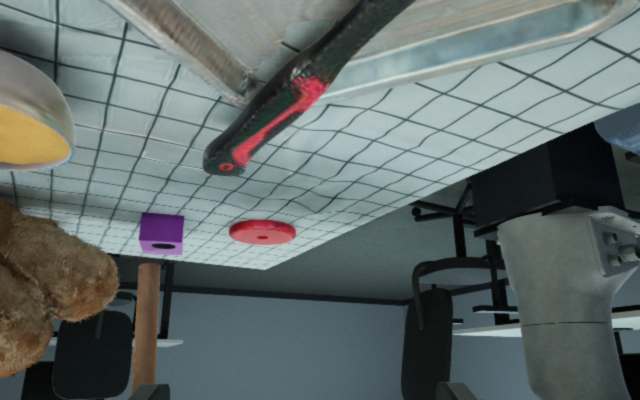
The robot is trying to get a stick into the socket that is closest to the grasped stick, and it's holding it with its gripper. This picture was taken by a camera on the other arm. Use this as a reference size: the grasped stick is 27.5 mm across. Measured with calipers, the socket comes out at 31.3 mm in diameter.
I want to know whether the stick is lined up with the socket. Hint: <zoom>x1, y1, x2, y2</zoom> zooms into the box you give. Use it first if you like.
<zoom>70, 190, 210, 330</zoom>
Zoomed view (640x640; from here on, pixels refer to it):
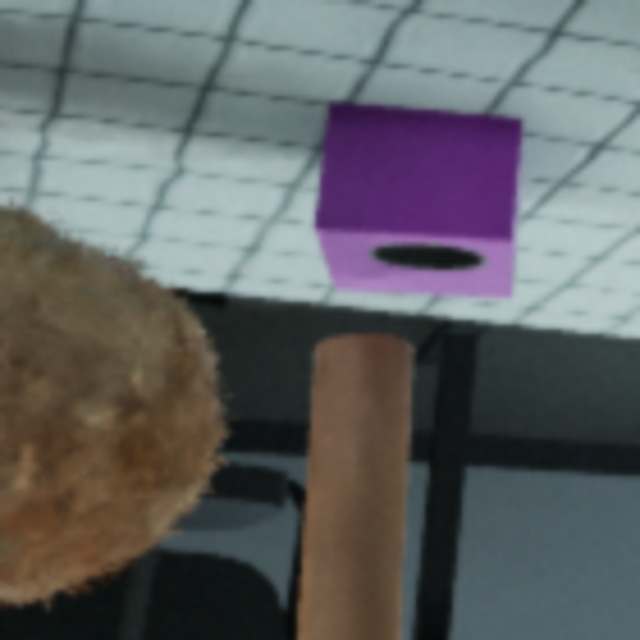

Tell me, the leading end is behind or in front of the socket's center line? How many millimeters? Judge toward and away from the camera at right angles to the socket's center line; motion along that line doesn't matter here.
Can't tell exactly from this view: probably between 4.0 mm in front and 21.0 mm behind. A closer look or another angle would help.

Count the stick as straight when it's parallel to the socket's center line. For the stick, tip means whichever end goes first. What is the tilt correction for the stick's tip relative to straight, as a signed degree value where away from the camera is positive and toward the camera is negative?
-6°

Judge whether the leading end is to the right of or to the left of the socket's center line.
Left

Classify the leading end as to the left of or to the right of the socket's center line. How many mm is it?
Left, 15.3 mm
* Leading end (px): x=364, y=345
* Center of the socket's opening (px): x=428, y=257
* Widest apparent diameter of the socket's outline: 110 px
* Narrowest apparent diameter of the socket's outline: 24 px
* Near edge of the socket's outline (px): x=430, y=244
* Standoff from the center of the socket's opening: 25.3 mm
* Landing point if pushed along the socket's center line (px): x=373, y=262
